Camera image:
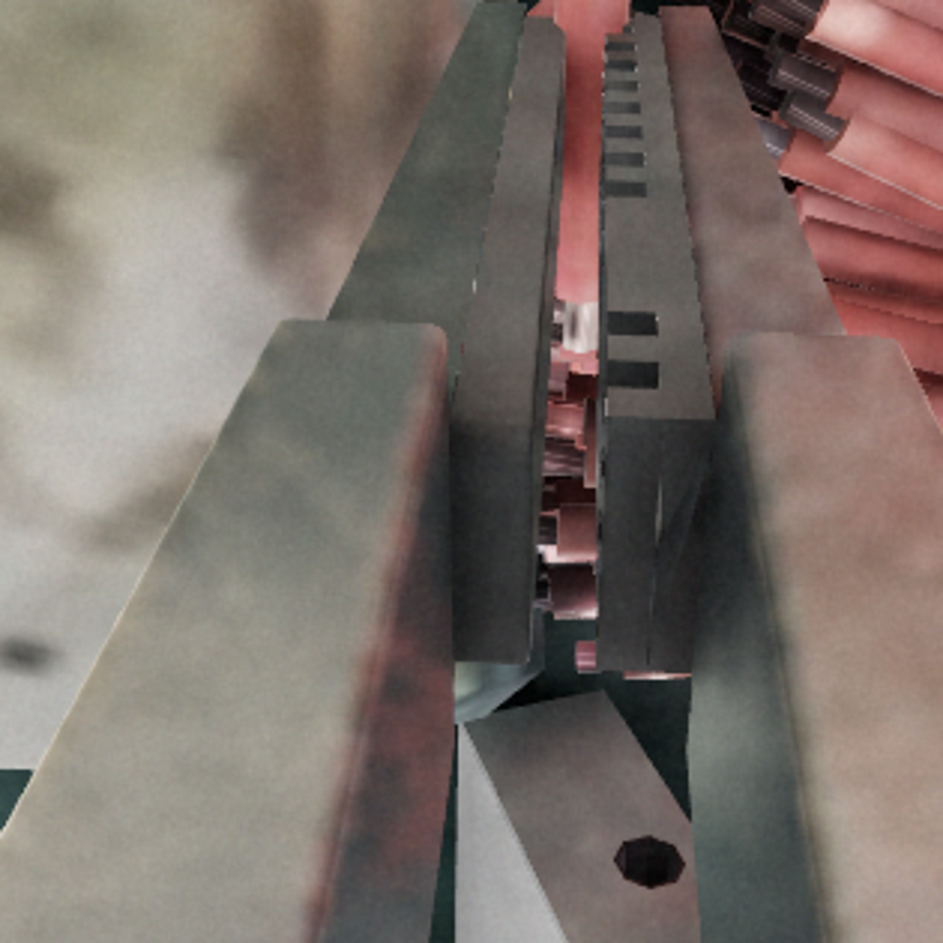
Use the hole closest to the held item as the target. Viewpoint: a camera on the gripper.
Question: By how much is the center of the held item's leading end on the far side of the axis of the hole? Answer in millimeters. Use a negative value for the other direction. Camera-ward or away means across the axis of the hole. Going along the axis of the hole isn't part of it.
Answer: -2
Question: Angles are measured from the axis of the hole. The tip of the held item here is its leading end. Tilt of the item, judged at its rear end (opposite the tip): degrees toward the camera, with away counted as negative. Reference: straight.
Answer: 6.9°
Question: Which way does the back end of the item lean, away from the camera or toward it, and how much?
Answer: Toward the camera, 6.9 degrees.
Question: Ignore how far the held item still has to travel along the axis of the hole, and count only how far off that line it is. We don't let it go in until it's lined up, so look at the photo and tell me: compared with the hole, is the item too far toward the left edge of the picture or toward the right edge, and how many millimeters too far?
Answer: Toward the left edge, 9 mm
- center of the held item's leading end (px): (580, 347)
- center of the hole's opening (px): (649, 861)
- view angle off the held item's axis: 60.3°
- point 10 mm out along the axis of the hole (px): (656, 778)
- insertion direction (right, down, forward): [-0.03, 0.92, 0.38]
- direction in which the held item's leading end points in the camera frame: [-0.01, 0.87, 0.49]
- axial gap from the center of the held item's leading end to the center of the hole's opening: 53 mm
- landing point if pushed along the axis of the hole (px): (554, 869)
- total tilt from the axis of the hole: 6.9°
